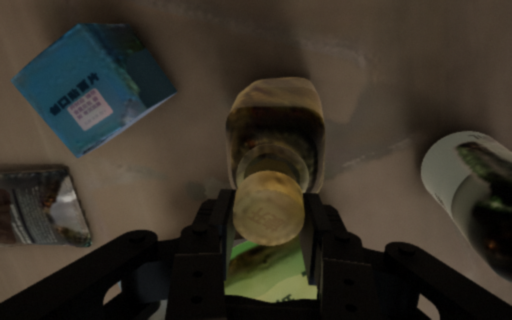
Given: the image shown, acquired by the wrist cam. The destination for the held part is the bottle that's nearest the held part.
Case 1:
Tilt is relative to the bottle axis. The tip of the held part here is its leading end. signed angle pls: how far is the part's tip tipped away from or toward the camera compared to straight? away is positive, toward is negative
-6°
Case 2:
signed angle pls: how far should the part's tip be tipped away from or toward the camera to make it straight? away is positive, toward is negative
+6°
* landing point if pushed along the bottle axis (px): [269, 192]
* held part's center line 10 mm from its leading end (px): [269, 212]
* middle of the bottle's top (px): [269, 191]
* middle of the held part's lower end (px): [269, 198]
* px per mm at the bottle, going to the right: 2.2
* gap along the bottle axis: 6.6 mm
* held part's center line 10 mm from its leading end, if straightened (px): [267, 209]
